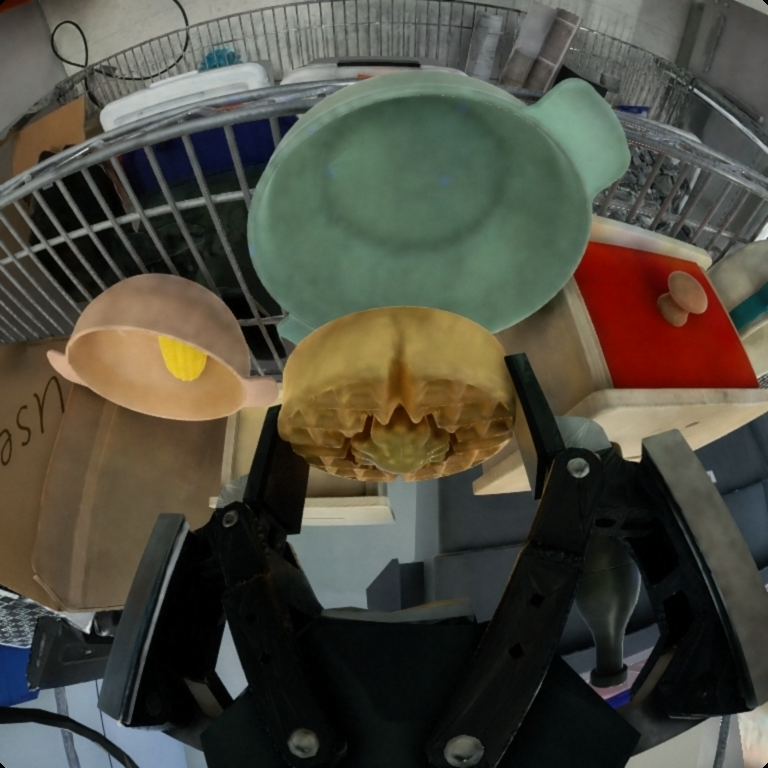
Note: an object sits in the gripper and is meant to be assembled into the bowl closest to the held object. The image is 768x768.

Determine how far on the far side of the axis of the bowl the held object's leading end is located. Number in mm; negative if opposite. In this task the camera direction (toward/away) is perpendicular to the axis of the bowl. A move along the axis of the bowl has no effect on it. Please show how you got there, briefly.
Leading end at [396, 383], bowl at [424, 256]
Gap along the axis ≈ 37.0 mm
Pushed straight in, it lands at [391, 296]
Its miss has a component of 36.6 px away from the camera
Scale that way ≈ 1.87 px/mm
Offset = 36.6 / 1.87 = 19.6 mm
Final answer: 19.6

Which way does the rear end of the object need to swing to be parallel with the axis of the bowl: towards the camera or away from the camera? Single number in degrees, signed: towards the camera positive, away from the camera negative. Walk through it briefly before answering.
If it were straight, the object would be seen about 63° from end-on
It's seen about 54° from end-on
Its rear end leans 63 - 54 = 9° towards the camera, so its leading end points away from the camera
Final answer: -9

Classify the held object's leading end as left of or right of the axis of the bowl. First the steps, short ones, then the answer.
Leading end at [396, 383], bowl at [424, 256]
Gap along the axis ≈ 37.0 mm
Pushed straight in, it lands at [391, 296]
Its miss has a component of 37.2 px left
Scale that way ≈ 2.78 px/mm
Offset = 37.2 / 2.78 = 13.4 mm
Final answer: Left

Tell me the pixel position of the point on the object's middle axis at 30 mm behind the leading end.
[401, 468]

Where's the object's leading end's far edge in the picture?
[405, 434]

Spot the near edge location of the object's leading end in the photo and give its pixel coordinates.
[382, 301]

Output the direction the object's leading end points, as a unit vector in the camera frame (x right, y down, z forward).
[-0.02, -0.81, 0.58]

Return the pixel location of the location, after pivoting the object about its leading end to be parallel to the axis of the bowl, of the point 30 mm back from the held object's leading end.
[402, 472]

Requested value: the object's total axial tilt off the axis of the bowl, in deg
9°
